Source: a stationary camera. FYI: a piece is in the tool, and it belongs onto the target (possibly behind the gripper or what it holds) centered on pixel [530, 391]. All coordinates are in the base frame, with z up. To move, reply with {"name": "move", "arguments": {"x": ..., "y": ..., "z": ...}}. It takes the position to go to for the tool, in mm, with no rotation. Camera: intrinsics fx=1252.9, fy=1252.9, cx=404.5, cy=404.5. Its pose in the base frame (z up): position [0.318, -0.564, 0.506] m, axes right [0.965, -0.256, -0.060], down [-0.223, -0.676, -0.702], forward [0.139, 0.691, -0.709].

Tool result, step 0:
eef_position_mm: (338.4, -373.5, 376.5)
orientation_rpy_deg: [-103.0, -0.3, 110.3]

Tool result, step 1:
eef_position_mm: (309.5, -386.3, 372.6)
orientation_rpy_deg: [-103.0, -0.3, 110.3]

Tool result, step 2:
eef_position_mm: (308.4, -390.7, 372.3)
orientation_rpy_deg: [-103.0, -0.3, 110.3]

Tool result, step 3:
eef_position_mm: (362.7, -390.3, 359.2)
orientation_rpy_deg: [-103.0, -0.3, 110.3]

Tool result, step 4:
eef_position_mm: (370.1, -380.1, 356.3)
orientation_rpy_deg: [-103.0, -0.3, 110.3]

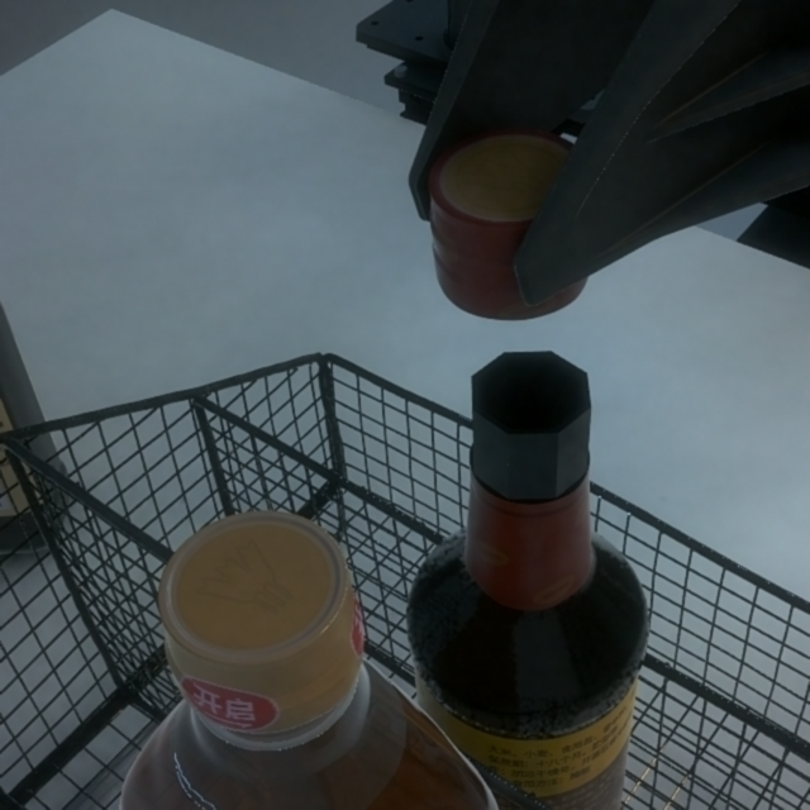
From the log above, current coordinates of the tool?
(370.1, -380.1, 356.3)

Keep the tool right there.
{"name": "move", "arguments": {"x": 370.1, "y": -380.1, "z": 356.3}}

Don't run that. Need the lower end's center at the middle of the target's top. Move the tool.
{"name": "move", "arguments": {"x": 371.0, "y": -388.8, "z": 330.3}}
